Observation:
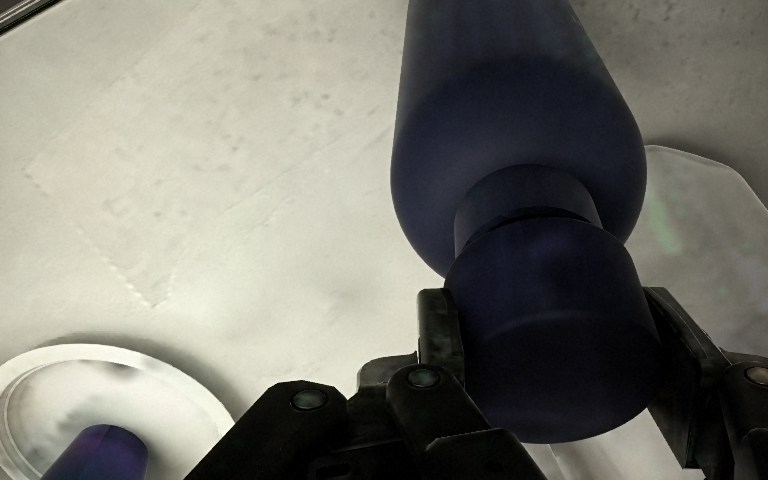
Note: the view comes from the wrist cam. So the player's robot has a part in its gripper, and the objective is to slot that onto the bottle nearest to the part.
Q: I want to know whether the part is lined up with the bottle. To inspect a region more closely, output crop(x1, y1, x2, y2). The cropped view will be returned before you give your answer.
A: crop(290, 80, 660, 450)
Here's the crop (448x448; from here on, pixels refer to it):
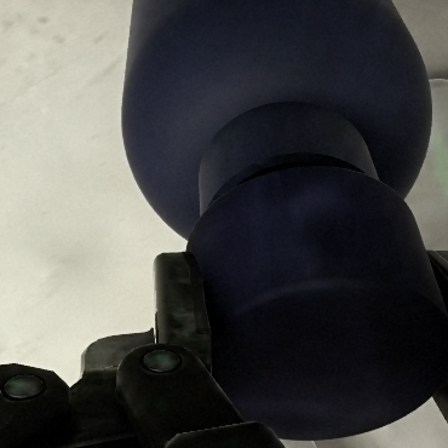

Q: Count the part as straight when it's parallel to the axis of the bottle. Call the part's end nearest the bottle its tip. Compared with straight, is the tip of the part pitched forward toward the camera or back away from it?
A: The tip is pitched forward toward the camera.

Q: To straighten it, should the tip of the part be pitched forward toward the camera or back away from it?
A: The tip should be pitched back away from the camera.

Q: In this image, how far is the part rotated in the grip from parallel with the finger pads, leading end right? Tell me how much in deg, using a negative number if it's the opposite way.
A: 0

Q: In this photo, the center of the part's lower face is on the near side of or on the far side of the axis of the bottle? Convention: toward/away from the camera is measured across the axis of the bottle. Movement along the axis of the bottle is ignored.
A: near side

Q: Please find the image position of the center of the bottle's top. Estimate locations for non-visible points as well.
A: [295, 234]

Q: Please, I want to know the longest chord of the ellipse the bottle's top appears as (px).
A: 192

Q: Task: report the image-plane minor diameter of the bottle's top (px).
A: 154

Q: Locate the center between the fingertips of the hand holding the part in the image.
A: [300, 295]

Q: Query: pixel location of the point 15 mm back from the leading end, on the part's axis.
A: [312, 312]

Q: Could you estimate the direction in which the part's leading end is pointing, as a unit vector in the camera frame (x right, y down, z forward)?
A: [0.00, -0.67, 0.74]

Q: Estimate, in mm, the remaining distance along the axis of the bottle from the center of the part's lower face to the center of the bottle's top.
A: 8.4 mm

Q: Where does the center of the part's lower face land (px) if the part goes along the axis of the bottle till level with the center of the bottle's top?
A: [294, 225]

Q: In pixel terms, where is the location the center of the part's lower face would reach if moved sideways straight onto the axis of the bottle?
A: [300, 260]
